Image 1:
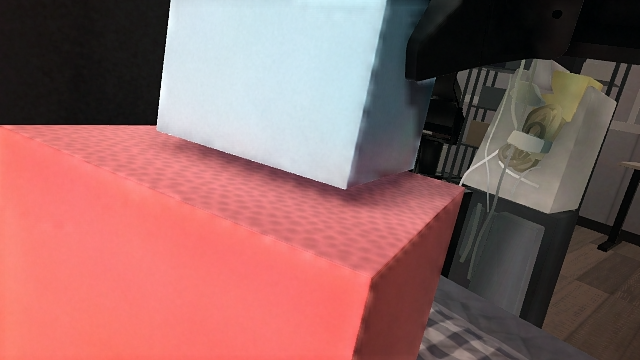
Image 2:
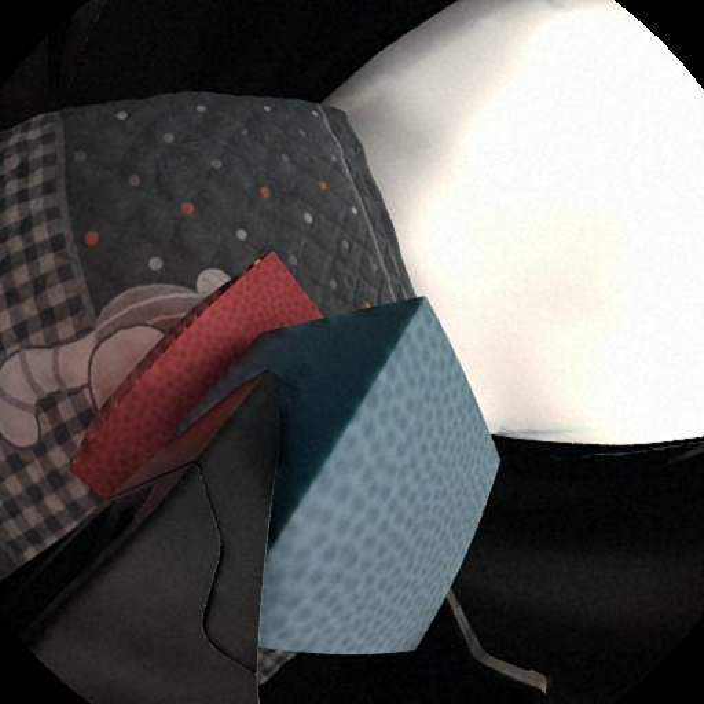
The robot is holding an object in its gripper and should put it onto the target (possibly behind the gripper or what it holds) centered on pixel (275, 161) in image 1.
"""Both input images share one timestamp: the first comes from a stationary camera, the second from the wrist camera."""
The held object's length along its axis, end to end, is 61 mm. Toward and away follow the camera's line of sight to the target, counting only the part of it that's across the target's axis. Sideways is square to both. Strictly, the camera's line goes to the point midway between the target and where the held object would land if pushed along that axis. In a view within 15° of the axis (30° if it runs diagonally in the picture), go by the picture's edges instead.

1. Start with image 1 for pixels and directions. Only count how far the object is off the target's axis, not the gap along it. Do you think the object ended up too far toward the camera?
No
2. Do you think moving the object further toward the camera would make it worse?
No
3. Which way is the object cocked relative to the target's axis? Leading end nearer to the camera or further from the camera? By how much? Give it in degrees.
Nearer, 1°
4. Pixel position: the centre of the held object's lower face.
(298, 152)
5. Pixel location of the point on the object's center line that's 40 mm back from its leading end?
(324, 19)
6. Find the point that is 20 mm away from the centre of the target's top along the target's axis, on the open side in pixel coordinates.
(287, 95)
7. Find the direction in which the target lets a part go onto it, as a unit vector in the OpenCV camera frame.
[-0.19, 0.95, 0.23]
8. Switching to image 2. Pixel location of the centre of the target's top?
(279, 446)
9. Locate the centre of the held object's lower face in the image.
(265, 459)
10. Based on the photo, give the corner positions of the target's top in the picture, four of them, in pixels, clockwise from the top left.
(273, 248), (401, 418), (299, 598), (67, 472)
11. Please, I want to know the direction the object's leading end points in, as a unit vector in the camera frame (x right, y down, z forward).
[-0.70, 0.06, 0.71]
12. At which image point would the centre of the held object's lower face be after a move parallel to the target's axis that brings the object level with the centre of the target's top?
(261, 457)
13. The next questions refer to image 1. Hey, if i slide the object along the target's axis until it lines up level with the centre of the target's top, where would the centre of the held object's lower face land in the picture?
(296, 162)
